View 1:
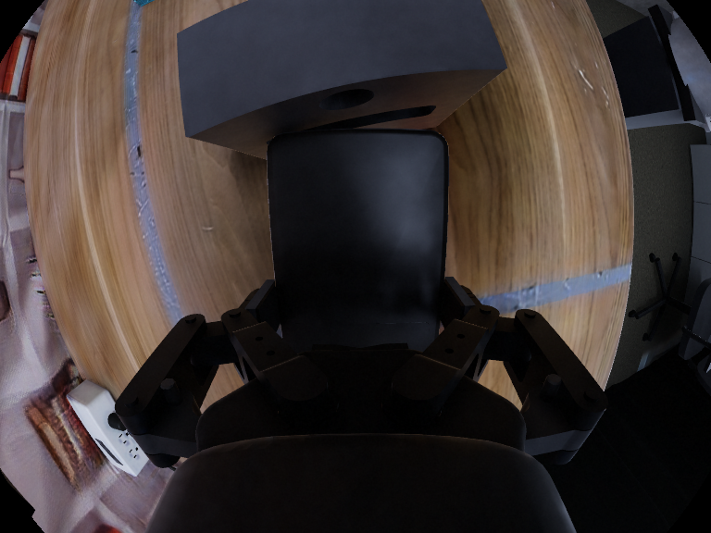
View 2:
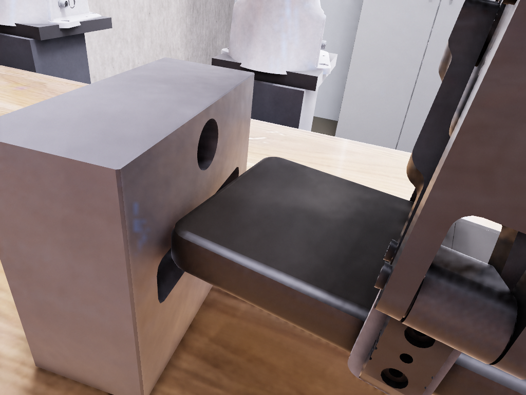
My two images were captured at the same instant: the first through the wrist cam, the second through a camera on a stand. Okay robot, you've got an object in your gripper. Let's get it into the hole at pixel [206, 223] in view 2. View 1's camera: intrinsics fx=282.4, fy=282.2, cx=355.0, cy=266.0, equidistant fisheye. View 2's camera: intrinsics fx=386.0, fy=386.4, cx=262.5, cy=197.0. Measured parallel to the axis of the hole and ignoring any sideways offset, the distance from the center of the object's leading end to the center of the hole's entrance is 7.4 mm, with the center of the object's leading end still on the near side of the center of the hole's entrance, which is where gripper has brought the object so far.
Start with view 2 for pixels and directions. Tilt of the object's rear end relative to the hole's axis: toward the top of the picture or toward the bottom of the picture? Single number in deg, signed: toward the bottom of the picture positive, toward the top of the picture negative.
+8

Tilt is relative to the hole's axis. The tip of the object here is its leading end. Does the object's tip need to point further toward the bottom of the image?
Yes

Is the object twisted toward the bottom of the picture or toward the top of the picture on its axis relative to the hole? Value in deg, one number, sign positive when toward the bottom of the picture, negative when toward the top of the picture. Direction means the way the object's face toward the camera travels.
-1

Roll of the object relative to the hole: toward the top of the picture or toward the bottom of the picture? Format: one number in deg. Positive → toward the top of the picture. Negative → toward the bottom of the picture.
+1

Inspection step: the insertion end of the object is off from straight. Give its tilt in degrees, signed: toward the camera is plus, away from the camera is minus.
-8°

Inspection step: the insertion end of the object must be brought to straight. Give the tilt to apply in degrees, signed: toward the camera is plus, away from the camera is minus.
8°

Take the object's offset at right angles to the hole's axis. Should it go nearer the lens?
No

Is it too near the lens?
Yes
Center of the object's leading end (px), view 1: (357, 130)
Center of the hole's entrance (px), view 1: (351, 123)
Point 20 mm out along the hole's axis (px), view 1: (359, 160)
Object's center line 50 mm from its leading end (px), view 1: (359, 234)
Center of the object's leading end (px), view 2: (224, 197)
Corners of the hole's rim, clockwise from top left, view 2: (239, 163), (237, 197), (158, 308), (156, 265)
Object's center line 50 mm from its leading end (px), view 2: (329, 239)
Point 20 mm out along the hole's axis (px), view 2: (247, 234)
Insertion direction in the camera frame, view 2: [-0.96, -0.23, 0.19]
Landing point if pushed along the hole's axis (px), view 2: (208, 194)
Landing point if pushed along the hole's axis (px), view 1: (353, 115)

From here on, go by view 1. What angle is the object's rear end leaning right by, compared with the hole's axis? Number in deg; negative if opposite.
-11

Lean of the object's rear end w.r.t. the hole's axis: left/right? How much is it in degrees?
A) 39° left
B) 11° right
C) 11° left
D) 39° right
C
